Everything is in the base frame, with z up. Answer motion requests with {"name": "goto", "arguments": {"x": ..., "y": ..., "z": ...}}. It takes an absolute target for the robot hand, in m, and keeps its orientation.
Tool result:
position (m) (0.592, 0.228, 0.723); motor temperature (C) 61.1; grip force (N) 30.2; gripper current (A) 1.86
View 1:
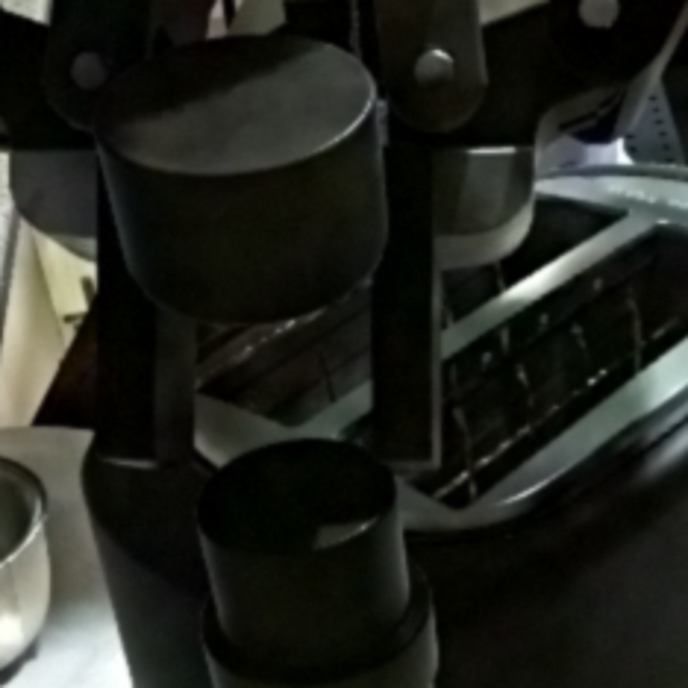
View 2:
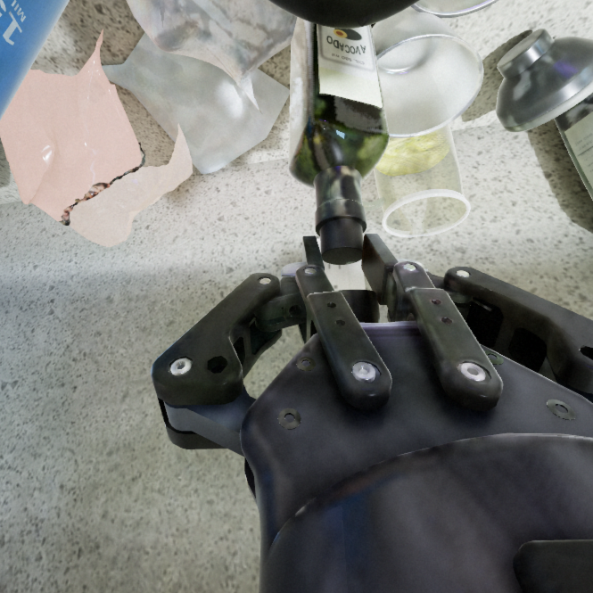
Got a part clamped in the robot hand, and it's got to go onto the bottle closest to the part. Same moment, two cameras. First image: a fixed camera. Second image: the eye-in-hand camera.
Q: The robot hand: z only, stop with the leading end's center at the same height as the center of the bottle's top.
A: {"name": "goto", "arguments": {"x": 0.592, "y": 0.228, "z": 0.697}}

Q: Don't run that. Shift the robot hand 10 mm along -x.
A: {"name": "goto", "arguments": {"x": 0.582, "y": 0.228, "z": 0.723}}

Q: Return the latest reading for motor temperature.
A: 61.1 C
